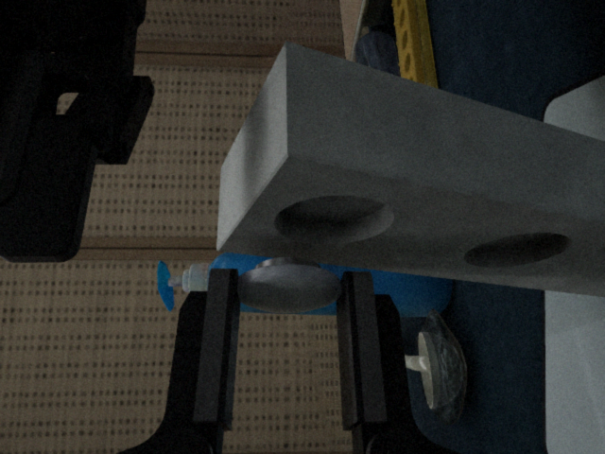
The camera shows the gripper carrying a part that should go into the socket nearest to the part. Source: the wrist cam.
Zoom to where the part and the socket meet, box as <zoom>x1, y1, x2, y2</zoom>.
<zoom>110, 70, 420, 380</zoom>
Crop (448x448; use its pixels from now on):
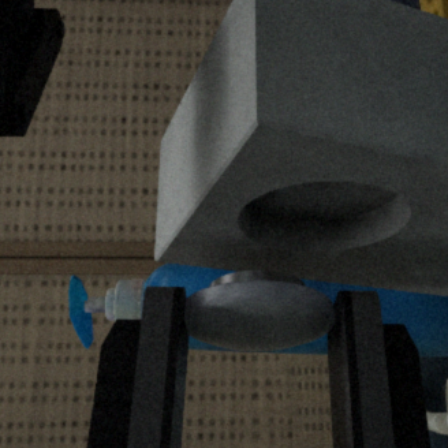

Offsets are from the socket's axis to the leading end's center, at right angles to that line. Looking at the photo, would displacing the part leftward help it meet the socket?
No

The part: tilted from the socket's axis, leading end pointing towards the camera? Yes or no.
no

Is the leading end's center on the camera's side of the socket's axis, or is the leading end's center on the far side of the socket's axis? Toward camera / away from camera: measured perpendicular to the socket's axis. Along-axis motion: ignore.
far side

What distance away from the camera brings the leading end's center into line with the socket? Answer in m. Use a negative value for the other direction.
-0.0175

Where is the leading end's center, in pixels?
(257, 289)

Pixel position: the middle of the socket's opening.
(323, 220)

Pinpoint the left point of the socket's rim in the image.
(237, 223)

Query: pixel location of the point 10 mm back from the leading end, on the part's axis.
(257, 338)

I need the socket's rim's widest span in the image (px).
173 px

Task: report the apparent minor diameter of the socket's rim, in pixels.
70 px

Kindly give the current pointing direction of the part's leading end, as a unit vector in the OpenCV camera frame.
[-0.02, -0.89, 0.46]

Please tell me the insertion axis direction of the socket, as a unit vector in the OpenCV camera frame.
[-0.02, -0.92, 0.40]

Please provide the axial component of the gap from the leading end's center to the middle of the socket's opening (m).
0.0067 m

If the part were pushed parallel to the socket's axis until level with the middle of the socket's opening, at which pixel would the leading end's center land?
(257, 257)

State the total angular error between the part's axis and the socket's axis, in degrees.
4 deg
